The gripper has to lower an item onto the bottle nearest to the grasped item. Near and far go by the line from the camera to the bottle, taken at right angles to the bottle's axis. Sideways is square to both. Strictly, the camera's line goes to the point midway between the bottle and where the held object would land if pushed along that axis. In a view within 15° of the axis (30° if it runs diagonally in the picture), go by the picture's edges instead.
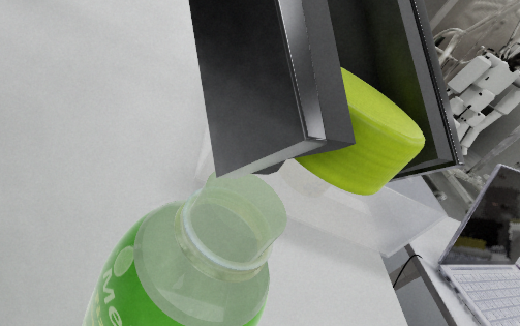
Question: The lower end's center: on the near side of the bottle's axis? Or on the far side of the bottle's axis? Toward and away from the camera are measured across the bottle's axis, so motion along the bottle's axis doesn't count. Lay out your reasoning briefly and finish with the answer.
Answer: Lower end at (321, 142), bottle at (247, 200)
Gap along the axis ≈ 26.7 mm
Pushed straight on, it lands at (261, 215)
Its miss has a component of 3.4 px to the near side
Scale that way ≈ 2.25 px/mm
Offset = 3.4 / 2.25 = 1.5 mm
So: Near side
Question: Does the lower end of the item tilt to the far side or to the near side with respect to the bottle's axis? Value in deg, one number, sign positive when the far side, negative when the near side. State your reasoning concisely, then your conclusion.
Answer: If it were straight, the item would be seen about 69° from end-on
It's seen about 70° from end-on
Its upper end leans 70 - 69 = 1° to the far side, so its lower end points to the near side
So: -1
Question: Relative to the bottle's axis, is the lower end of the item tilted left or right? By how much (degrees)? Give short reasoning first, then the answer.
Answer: Lower end at (321, 142)
10 mm back along its center line: (352, 105)
If it were straight, that would be at (352, 105)
The difference has a component of 0.1 px left
At about 5.07 px/mm, that's 0.1 / 5.07 = 0.0 mm
Its upper end leans asin(0.0 / 10) = 0° that way
So: 0°
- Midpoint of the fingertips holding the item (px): (353, 165)
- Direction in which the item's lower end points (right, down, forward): [-0.44, 0.69, 0.58]
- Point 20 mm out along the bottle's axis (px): (287, 147)
